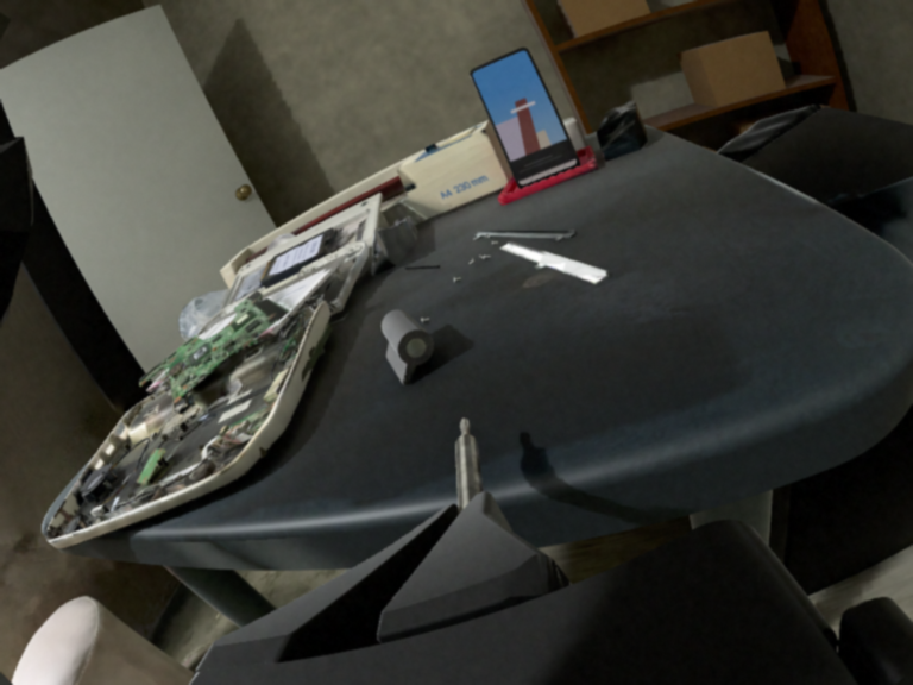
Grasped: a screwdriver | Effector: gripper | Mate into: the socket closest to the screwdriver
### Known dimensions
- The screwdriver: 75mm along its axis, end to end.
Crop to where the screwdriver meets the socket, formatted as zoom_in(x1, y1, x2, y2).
zoom_in(370, 280, 540, 450)
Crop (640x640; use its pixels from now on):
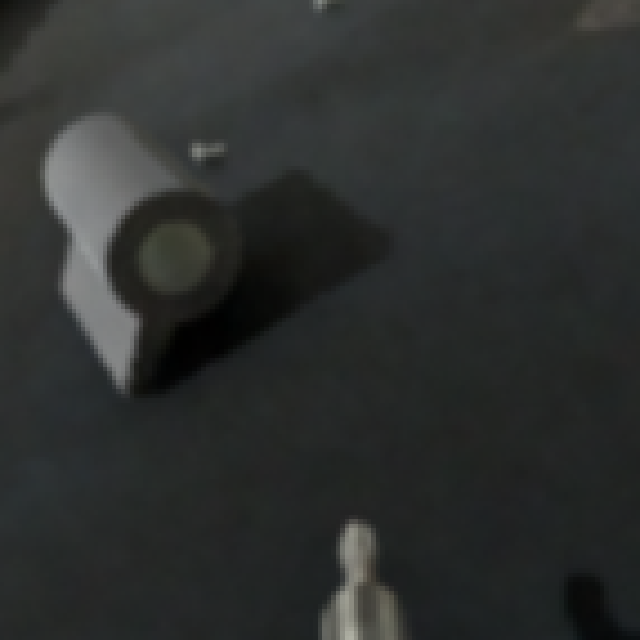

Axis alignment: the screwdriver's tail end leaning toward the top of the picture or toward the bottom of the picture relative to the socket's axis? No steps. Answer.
down

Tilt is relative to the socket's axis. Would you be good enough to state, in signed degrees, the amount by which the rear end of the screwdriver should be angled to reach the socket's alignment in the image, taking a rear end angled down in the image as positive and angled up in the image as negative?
-5°

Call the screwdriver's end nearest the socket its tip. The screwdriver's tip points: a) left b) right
b

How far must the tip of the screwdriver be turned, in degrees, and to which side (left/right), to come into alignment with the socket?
17 degrees, left

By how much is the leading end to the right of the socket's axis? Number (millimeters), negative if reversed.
-3.8

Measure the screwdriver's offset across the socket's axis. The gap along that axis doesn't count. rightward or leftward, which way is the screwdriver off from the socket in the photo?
leftward

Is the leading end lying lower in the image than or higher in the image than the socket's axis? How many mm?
0.4 mm lower

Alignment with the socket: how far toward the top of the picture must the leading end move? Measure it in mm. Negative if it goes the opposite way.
0.4
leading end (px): [356, 526]
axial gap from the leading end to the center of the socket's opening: 82.6 mm
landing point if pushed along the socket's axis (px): [147, 263]
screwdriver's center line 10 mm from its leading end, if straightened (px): [395, 574]
